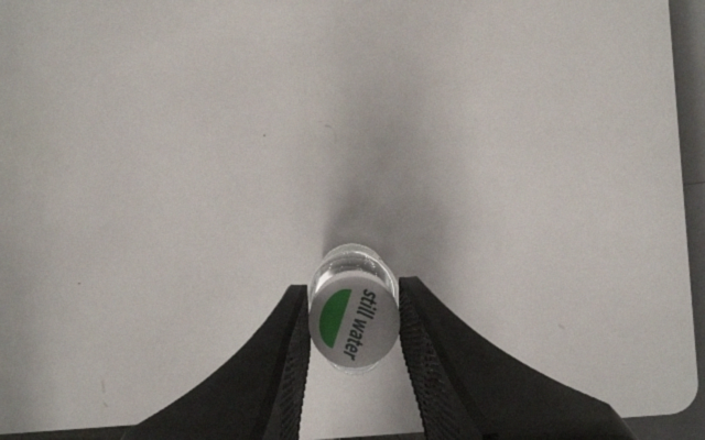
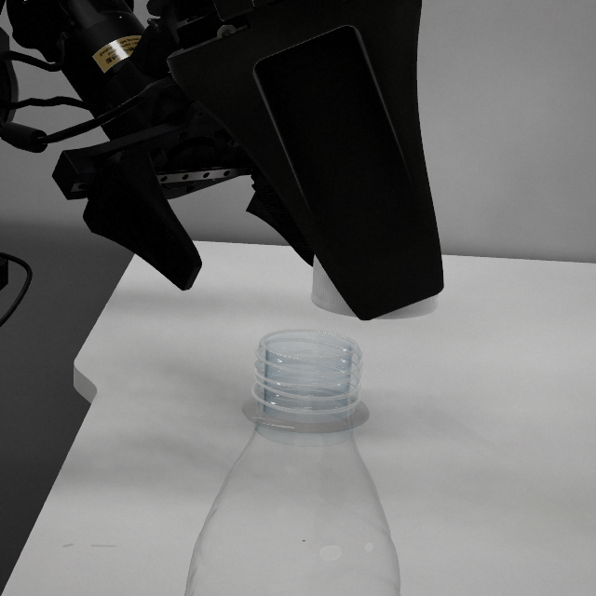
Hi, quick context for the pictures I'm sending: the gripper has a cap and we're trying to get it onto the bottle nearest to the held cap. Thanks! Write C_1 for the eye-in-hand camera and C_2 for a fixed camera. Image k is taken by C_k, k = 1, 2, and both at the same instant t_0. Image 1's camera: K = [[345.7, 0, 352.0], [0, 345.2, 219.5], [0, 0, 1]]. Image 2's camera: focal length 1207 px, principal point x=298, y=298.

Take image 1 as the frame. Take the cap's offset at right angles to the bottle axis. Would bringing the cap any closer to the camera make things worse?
Yes

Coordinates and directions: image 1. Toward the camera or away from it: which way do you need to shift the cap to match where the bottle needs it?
Away

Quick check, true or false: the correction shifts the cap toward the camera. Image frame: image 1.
False
